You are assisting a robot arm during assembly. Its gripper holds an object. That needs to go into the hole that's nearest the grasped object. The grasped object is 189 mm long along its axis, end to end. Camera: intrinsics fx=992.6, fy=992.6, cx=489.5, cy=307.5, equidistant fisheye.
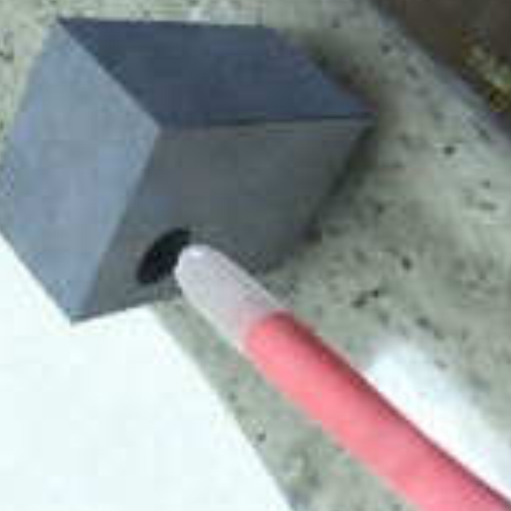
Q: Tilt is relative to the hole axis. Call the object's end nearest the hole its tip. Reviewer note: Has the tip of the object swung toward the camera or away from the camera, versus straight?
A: The tip has swung 15° away from the camera.

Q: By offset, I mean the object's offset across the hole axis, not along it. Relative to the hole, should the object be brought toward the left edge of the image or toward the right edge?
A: It should be brought toward the left edge.

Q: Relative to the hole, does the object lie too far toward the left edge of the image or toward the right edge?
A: It lies too far toward the right edge.

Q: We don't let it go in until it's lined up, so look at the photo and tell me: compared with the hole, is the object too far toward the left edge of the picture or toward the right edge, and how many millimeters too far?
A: Toward the right edge, 3.1 mm
